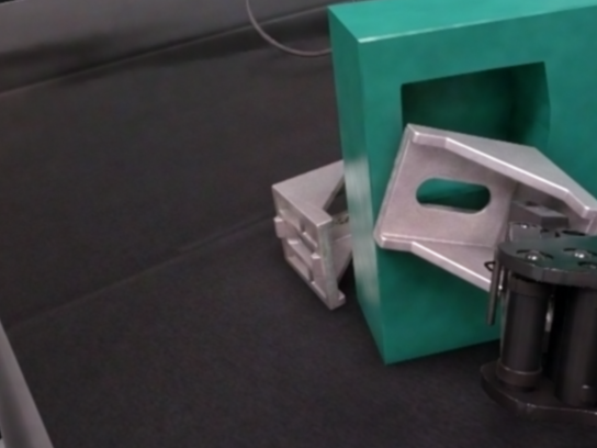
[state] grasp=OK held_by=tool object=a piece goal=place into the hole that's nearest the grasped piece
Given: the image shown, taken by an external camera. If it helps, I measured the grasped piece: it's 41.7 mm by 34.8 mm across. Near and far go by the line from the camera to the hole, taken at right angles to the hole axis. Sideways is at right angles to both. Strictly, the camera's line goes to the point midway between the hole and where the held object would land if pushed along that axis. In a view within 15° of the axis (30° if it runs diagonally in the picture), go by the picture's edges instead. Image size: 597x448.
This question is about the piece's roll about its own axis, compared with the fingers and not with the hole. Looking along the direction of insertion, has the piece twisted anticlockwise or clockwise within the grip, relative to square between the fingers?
clockwise
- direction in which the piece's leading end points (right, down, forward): [-0.22, -0.42, 0.88]
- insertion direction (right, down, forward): [-0.22, -0.41, 0.88]

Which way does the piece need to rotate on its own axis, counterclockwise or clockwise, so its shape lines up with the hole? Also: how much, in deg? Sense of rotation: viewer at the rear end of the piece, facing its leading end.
counterclockwise, 20 degrees

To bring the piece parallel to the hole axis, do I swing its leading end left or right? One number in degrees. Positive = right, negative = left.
0
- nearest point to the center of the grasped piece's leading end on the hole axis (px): (478, 133)
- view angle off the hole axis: 32 degrees
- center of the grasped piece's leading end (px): (453, 187)
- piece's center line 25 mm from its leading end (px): (487, 231)
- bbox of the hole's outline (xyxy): [399, 58, 552, 204]
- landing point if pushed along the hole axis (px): (452, 186)

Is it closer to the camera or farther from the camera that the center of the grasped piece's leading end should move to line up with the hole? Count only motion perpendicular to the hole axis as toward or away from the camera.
closer

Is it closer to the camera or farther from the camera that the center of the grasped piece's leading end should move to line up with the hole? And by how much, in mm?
closer, 7.9 mm

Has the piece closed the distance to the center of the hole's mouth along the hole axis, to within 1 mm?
yes
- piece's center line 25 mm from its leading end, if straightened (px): (488, 231)
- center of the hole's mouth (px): (478, 133)
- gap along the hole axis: 0.5 mm
